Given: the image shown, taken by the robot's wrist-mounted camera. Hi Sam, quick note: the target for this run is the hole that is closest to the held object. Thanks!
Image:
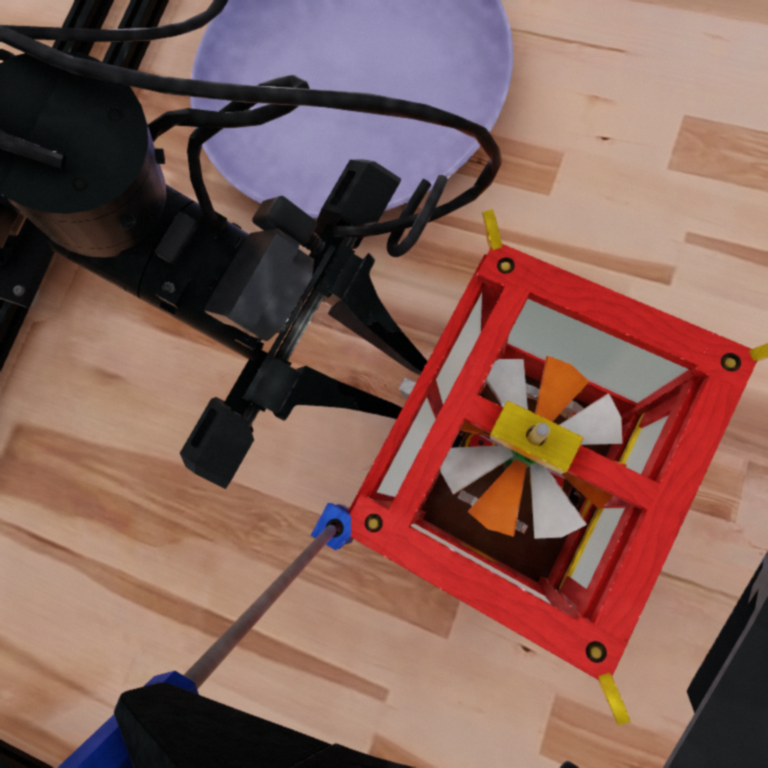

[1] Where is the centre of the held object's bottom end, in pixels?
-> [333, 527]
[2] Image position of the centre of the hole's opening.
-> [334, 528]
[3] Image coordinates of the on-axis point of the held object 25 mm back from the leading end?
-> [316, 545]
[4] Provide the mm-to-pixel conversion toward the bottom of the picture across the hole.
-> 2.4
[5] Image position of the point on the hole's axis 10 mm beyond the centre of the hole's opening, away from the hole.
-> [329, 528]
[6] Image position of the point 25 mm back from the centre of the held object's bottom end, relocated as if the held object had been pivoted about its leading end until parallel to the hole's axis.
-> [318, 529]
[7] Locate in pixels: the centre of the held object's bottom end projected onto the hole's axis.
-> [332, 528]
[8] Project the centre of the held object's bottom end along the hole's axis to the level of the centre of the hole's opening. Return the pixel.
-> [335, 527]
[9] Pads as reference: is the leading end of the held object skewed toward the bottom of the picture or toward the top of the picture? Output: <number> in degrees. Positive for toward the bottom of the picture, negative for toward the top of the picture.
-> 0
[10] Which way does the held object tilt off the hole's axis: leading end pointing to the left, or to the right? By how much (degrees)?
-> 1 deg right
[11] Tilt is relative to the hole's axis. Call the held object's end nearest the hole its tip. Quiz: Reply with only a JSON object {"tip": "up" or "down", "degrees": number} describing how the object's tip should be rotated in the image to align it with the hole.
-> {"tip": "down", "degrees": 14}
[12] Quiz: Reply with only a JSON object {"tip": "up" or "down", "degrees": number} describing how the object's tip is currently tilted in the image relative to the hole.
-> {"tip": "up", "degrees": 14}
